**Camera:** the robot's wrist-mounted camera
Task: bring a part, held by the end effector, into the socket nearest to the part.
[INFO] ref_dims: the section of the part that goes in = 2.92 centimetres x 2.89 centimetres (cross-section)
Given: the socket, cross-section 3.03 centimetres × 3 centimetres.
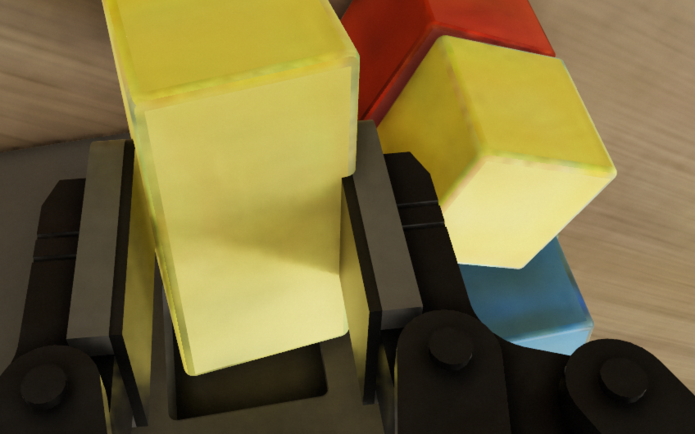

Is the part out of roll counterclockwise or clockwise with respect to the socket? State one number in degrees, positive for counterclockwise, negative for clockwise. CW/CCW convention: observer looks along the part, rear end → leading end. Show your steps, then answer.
Across its leading end, its midline runs from (170, 314) to (325, 273)
Matched to the socket, that would run from (168, 303) to (328, 283)
So it's rolled about 9° counterclockwise
=> 9
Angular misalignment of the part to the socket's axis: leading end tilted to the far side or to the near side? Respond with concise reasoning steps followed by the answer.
If it were straight, the part would be seen about 31° from end-on
It's seen about 37° from end-on
Its rear end leans 37 - 31 = 6° to the far side, so its leading end points to the near side
=> Near side
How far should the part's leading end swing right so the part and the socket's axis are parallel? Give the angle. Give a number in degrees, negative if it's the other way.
5
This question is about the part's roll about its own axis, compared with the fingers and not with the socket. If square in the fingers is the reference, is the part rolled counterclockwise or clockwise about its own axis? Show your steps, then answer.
Across its leading end, its midline runs from (170, 314) to (325, 273)
Square in the fingers, that would run from (168, 300) to (328, 286)
So it's rolled about 12° counterclockwise
=> Counterclockwise
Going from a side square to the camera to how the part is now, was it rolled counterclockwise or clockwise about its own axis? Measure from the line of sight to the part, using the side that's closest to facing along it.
Counterclockwise
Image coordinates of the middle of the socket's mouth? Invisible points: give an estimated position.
(241, 336)
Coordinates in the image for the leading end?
(249, 293)
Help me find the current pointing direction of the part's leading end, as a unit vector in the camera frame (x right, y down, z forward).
[0.02, 0.70, 0.71]
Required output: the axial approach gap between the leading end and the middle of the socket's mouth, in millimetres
16.1
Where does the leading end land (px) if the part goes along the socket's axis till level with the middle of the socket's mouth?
(258, 334)
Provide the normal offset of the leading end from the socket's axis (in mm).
3.4
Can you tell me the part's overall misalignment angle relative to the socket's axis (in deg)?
7
